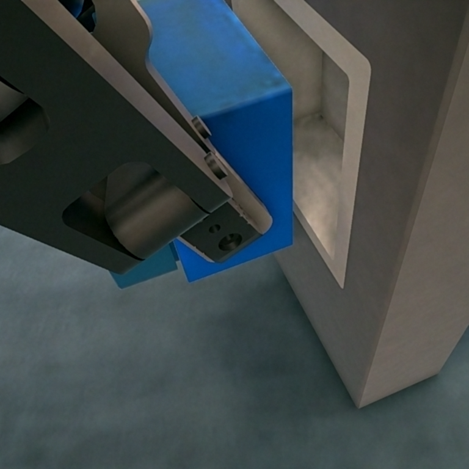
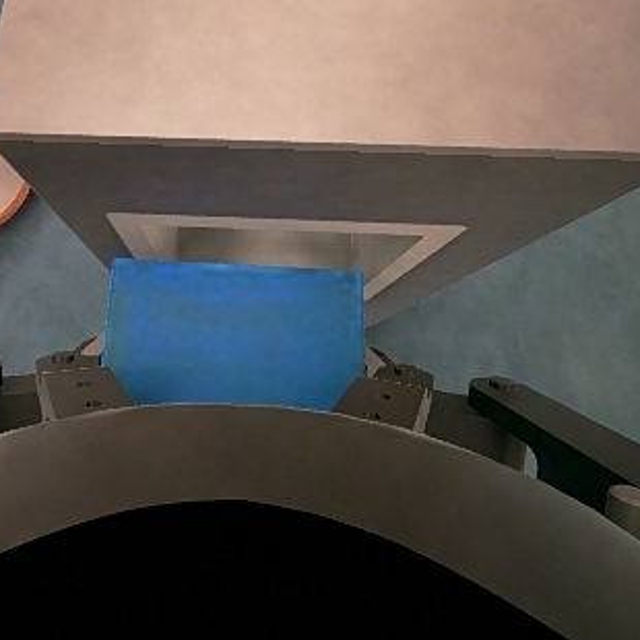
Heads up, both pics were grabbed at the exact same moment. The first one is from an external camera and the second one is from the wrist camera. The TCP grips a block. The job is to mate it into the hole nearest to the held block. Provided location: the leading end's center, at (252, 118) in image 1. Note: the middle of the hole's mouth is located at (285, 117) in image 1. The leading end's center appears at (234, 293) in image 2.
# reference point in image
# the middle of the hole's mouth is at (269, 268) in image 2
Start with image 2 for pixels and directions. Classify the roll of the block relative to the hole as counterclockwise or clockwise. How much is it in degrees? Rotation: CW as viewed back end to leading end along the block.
clockwise, 0.6°
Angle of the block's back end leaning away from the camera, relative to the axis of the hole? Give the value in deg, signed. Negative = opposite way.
-1.0
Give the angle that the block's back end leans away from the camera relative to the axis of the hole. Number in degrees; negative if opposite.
-1.0
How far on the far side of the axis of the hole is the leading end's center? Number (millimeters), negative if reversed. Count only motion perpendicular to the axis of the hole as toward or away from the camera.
4.3
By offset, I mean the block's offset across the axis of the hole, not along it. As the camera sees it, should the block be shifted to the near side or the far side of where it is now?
the near side
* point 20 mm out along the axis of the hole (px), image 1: (224, 138)
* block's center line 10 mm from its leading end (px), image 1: (223, 127)
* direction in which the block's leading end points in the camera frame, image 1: [0.93, -0.34, 0.13]
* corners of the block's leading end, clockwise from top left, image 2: (112, 257), (364, 270), (316, 317), (149, 308)
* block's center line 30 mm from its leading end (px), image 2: (229, 392)
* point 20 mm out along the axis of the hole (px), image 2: (267, 333)
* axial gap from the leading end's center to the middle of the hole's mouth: 7.2 mm
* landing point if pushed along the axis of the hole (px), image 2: (235, 270)
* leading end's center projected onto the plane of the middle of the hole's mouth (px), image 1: (272, 111)
